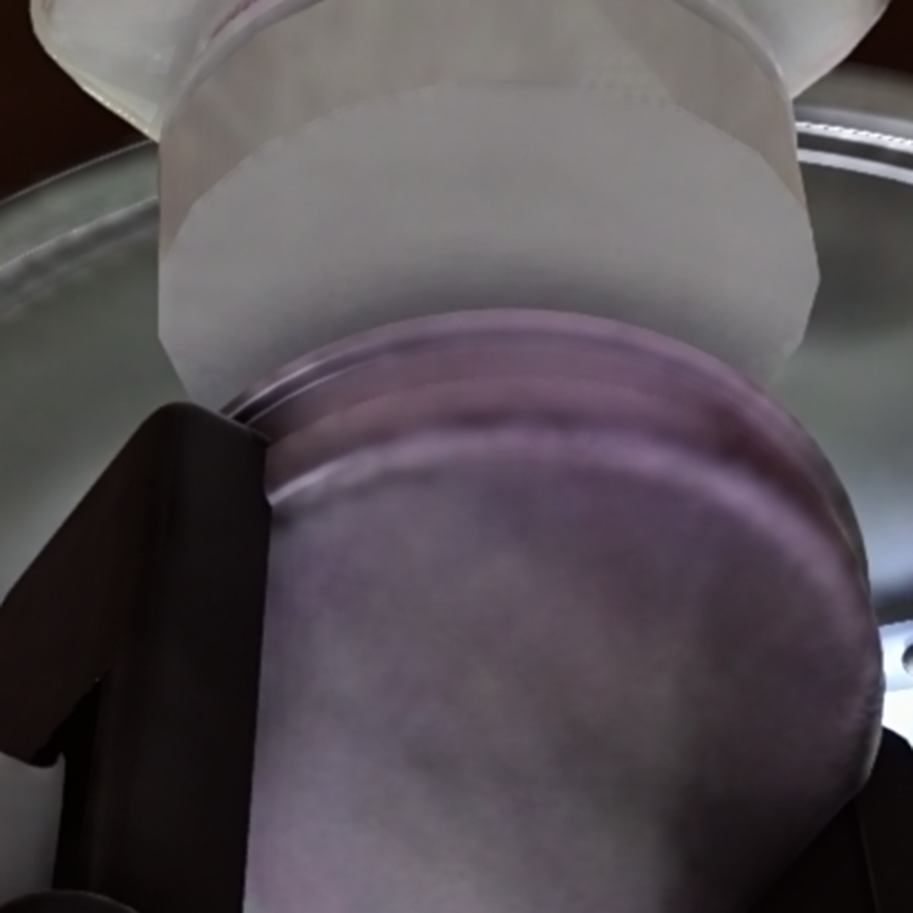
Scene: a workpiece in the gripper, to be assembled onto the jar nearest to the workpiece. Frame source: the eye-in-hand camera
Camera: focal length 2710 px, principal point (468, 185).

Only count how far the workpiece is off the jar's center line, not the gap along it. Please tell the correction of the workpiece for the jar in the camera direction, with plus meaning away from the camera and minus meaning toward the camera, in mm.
-14.0 mm
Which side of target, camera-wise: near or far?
Far.
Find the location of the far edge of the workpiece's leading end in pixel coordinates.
(520, 885)
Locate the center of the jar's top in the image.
(488, 308)
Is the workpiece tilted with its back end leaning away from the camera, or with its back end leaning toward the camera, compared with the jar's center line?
Toward
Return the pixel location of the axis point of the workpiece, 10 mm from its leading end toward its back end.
(509, 729)
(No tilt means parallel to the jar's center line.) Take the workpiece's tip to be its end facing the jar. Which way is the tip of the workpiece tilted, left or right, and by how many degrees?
Left, 2 degrees
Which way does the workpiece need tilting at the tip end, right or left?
Right
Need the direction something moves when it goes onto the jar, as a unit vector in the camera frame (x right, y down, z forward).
[-0.06, -0.75, 0.66]
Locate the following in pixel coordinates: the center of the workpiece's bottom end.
(493, 614)
